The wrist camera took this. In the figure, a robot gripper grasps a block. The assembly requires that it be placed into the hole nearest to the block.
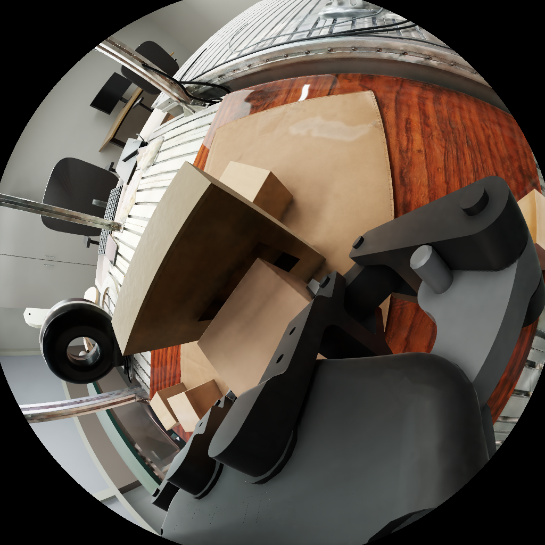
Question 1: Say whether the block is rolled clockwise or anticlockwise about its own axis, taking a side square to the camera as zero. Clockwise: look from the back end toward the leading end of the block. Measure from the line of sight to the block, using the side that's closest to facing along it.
Anticlockwise

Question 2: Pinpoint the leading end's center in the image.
(254, 307)

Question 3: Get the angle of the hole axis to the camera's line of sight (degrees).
68 degrees

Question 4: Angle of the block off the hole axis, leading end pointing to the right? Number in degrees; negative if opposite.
-4

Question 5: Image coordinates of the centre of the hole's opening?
(254, 287)

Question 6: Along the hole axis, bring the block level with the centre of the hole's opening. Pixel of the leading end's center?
(244, 294)

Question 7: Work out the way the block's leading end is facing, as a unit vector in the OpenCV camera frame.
[-0.67, -0.58, 0.46]

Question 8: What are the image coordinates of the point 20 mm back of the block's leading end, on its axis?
(276, 329)

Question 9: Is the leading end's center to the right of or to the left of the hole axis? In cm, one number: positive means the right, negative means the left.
-0.81

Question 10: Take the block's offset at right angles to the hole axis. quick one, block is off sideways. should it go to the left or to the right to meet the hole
to the right

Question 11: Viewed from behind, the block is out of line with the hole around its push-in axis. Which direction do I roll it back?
Counterclockwise

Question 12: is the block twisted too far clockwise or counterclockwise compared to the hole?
clockwise

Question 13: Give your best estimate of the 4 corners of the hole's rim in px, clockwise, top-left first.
(258, 241), (300, 259), (252, 312), (197, 321)

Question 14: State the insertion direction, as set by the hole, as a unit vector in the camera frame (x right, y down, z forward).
[-0.63, -0.68, 0.37]

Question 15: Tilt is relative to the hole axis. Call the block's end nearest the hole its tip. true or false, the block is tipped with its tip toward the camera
false

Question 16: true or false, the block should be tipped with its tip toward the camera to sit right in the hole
true

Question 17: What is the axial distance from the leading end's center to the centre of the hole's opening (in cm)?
1.08 cm

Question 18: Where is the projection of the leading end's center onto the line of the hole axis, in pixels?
(264, 299)
